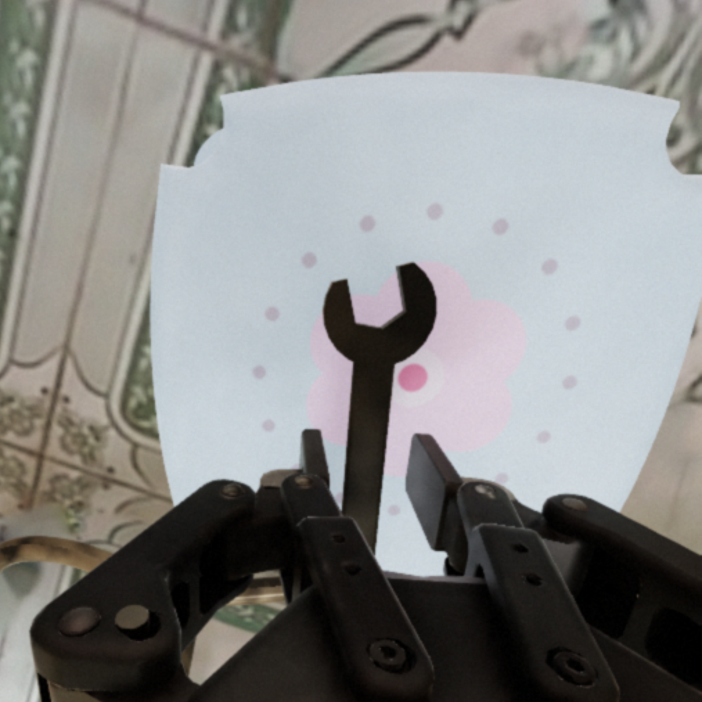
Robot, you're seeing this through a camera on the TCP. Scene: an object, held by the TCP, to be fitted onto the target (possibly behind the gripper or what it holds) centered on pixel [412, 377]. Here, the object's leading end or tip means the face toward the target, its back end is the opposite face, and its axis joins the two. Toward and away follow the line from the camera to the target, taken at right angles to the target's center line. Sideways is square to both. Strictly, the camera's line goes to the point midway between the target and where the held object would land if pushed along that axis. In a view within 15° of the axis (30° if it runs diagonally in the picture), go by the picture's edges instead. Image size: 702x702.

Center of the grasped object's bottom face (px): (364, 472)
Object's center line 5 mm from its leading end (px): (366, 479)
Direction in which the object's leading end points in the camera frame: [0.05, -0.29, 0.95]
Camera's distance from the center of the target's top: 20.4 cm
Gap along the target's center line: 37 mm
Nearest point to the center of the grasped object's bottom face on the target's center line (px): (439, 409)
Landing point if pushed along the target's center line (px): (351, 431)
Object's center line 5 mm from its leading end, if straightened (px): (366, 479)

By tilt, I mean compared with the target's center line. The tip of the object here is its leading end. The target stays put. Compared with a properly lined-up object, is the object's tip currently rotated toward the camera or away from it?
The tip is rotated 3° away from the camera.

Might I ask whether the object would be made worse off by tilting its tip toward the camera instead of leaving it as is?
No

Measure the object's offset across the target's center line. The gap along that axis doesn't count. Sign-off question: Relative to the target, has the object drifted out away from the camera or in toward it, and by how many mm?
Out away from the camera, 10 mm

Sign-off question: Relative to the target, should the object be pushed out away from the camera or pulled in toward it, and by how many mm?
In toward the camera, 10 mm

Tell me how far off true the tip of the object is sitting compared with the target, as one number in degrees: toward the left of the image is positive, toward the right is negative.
2°
